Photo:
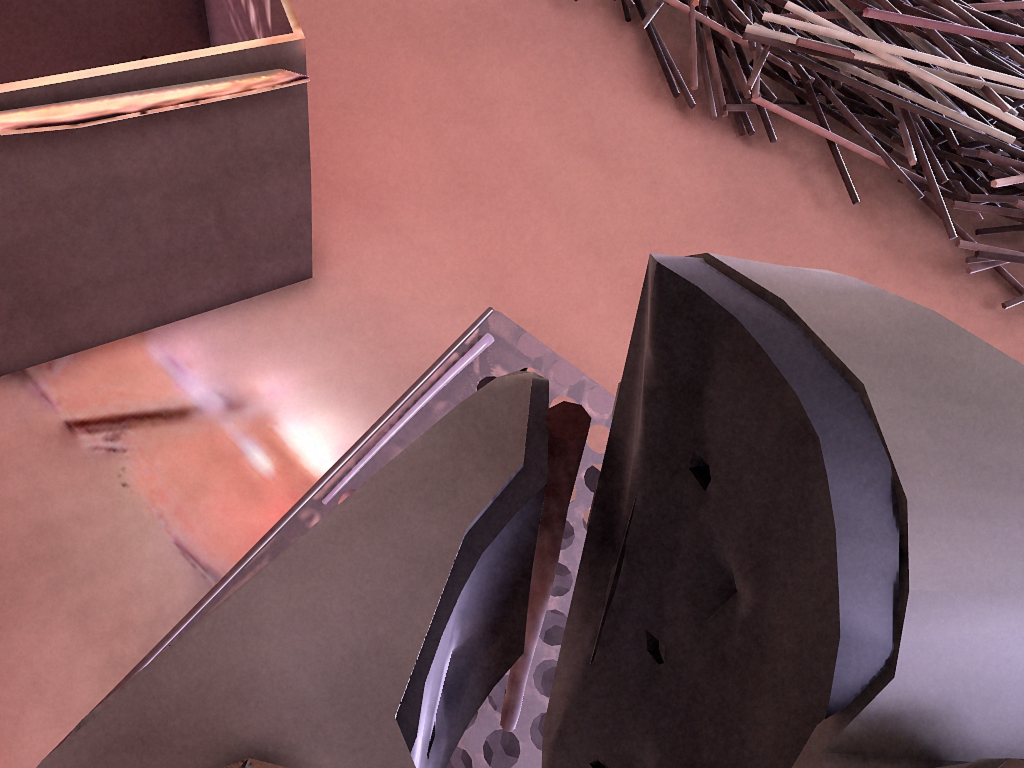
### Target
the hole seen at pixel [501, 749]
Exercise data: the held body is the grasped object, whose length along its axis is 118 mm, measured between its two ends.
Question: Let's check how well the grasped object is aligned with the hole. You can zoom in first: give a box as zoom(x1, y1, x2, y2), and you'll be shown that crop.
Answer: zoom(460, 648, 580, 768)
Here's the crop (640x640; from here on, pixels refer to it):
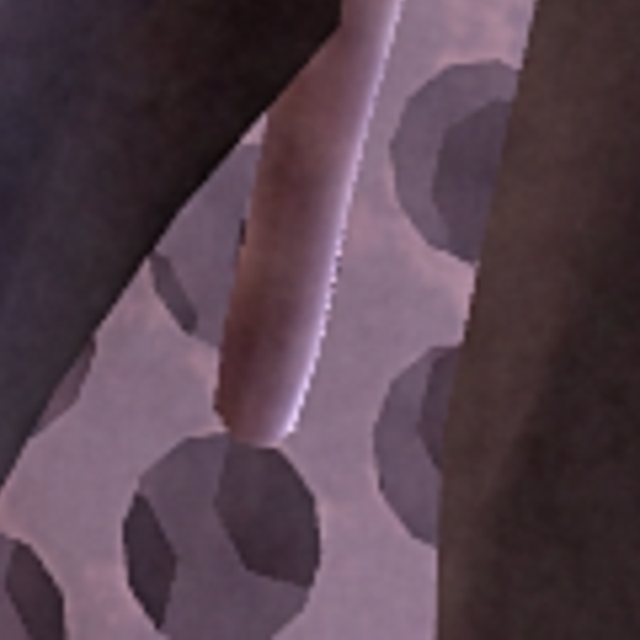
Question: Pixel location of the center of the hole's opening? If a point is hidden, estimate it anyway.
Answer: [223, 542]
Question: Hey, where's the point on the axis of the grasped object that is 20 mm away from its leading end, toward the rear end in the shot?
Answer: [281, 283]
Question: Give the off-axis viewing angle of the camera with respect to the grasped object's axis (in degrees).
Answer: 10.8
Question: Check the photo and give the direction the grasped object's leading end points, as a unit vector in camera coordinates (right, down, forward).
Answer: [-0.04, 0.55, 0.83]
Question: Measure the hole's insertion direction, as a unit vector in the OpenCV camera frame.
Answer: [-0.17, 0.44, 0.88]
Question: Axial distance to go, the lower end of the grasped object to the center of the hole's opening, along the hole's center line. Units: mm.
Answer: Unclear from nearly end-on: roughly 5 to 25 mm. A side view would settle it.
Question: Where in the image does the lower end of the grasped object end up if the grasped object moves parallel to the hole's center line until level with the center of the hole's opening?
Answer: [211, 419]
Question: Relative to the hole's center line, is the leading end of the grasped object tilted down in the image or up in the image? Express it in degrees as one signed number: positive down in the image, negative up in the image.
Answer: 7.1
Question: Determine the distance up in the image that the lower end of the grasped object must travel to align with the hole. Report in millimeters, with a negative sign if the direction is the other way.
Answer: -4
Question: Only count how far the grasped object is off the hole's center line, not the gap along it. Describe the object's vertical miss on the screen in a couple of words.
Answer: Too far up
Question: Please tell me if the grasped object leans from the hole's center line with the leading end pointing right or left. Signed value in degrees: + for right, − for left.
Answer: 7.0
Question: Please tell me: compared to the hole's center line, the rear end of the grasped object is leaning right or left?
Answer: left
